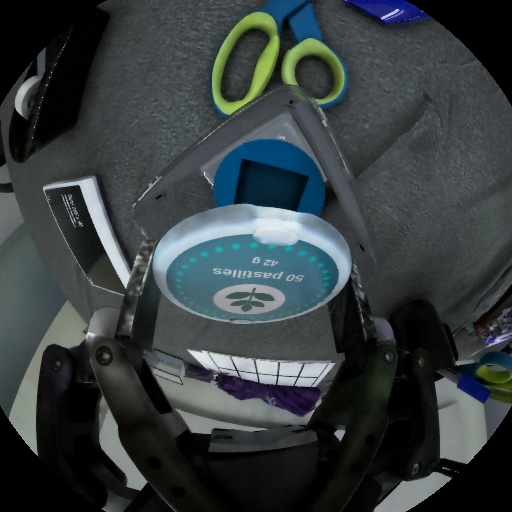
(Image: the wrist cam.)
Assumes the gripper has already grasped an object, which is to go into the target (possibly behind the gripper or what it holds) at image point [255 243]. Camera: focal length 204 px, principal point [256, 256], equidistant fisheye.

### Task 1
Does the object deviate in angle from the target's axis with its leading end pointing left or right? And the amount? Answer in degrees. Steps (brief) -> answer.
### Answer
Leading end at [252, 281]
10 mm back along its center line: [253, 304]
If it were straight, that would be at [248, 301]
The difference has a component of 5.7 px right
At about 2.7 px/mm, that's 5.7 / 2.7 = 2.1 mm
Its back end leans asin(2.1 / 10) = 12° that way, so its leading end points left
=> Left, 12 deg
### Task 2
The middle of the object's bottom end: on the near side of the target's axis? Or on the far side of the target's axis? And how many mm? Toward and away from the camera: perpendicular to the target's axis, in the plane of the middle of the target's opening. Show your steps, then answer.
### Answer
Leading end at [252, 281], target at [255, 243]
Gap along the axis ≈ 17.9 mm
Pushed straight in, it lands at [258, 252]
Its miss has a component of 7.9 px to the far side
Scale that way ≈ 1.7 px/mm
Offset = 7.9 / 1.7 = 4.6 mm
=> Far side, 4.6 mm
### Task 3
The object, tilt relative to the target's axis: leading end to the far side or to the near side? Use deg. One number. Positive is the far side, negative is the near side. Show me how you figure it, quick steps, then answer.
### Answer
If it were straight, the object would be seen about 49° from end-on
It's seen about 60° from end-on
Its back end leans 60 - 49 = 11° to the far side, so its leading end points to the near side
=> -11
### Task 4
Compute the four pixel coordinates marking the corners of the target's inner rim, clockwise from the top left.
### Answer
[128, 213], [296, 81], [380, 277], [236, 318]
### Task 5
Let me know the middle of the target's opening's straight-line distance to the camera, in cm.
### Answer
9.1 cm
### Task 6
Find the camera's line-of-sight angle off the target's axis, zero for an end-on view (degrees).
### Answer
38 deg
